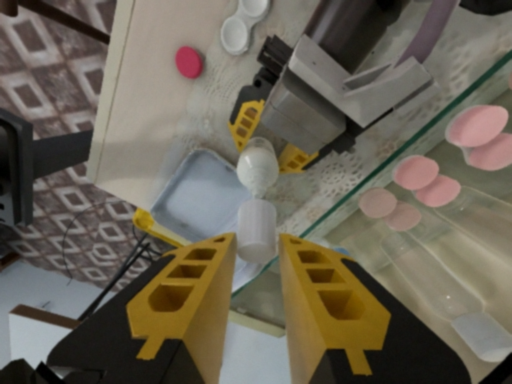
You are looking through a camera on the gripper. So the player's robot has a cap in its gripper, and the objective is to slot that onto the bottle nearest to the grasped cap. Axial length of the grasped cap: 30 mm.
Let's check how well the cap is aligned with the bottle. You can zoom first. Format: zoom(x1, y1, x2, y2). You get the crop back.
zoom(210, 170, 310, 270)
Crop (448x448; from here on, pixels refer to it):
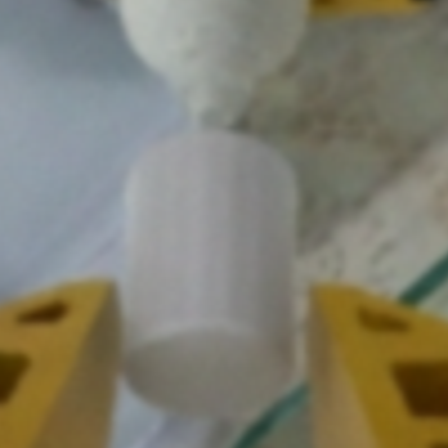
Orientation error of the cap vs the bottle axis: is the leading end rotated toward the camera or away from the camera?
toward
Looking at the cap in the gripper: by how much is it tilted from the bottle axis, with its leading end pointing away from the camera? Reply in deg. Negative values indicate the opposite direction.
-9
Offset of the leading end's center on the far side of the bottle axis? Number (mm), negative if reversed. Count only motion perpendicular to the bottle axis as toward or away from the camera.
-1.7
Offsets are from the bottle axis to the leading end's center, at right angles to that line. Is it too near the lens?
Yes
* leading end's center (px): [211, 190]
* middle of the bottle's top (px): [212, 118]
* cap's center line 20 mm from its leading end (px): [208, 304]
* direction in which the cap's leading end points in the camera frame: [0.02, -0.62, 0.78]
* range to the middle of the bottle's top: 12.9 cm
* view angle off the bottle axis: 31 deg
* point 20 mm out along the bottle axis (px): [210, 186]
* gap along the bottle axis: 23.3 mm
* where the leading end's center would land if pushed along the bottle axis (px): [214, 110]
